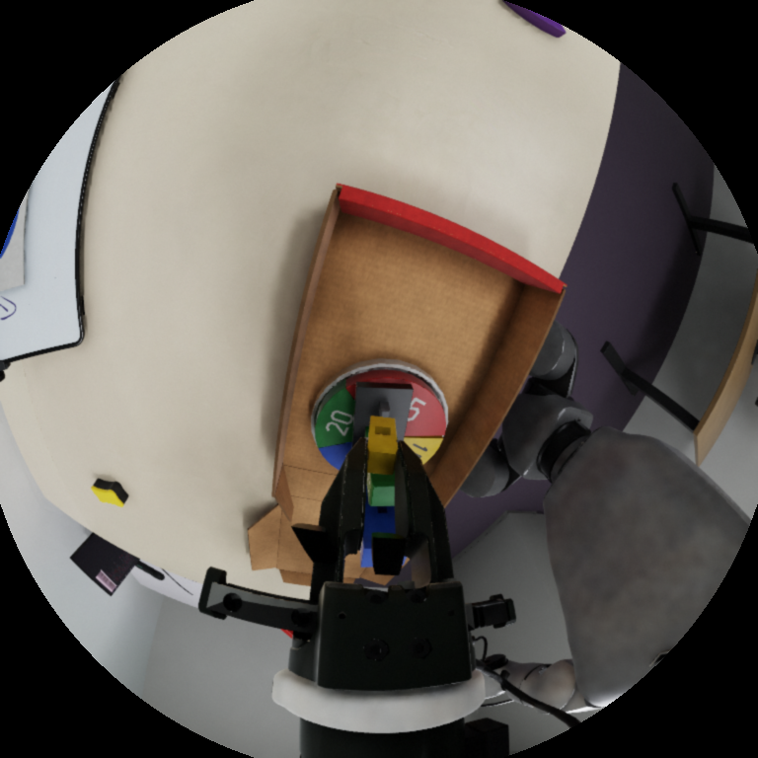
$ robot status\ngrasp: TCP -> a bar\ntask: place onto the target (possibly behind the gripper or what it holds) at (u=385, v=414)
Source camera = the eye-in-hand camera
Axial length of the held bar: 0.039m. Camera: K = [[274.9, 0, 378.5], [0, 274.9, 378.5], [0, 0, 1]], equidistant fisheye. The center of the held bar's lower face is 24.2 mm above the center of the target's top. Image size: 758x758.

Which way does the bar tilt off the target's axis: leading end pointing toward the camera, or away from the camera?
Away
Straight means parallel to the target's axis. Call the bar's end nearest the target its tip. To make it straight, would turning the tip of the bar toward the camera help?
Yes
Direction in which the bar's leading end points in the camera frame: [0.01, -0.26, 0.96]
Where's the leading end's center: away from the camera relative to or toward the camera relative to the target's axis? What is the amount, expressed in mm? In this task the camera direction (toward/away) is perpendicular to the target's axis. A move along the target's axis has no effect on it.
Toward, 8.6 mm
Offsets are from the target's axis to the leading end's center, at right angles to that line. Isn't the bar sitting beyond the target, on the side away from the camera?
No
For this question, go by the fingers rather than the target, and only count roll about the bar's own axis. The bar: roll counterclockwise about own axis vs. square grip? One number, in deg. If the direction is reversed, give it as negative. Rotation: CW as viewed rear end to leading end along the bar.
-1
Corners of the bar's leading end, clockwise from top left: (370, 415), (394, 418), (391, 439), (368, 436)
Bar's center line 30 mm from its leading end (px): (381, 453)
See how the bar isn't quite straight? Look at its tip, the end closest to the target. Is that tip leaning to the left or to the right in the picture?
Right
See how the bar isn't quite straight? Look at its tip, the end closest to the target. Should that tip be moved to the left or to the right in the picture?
Left
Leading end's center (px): (381, 427)
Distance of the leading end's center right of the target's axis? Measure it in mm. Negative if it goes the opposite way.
-4.0
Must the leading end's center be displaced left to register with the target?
No
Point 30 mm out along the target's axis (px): (391, 443)
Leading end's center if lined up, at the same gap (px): (390, 437)
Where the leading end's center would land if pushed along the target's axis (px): (377, 405)
